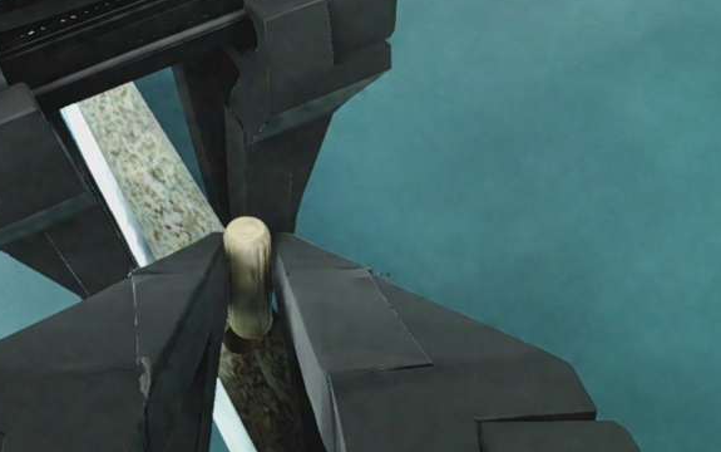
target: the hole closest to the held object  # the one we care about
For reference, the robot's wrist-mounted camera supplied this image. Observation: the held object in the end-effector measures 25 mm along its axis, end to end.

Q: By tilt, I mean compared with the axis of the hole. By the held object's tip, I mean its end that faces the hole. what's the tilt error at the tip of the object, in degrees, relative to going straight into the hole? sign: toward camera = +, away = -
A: +2°
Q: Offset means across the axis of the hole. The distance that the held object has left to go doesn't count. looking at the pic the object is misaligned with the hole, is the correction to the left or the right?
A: to the left
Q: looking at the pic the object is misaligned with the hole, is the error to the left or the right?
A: to the right
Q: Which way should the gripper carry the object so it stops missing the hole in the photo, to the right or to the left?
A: It should carry it to the left.
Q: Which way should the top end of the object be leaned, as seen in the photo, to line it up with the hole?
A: Left
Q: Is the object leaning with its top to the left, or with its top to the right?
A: Top to the right
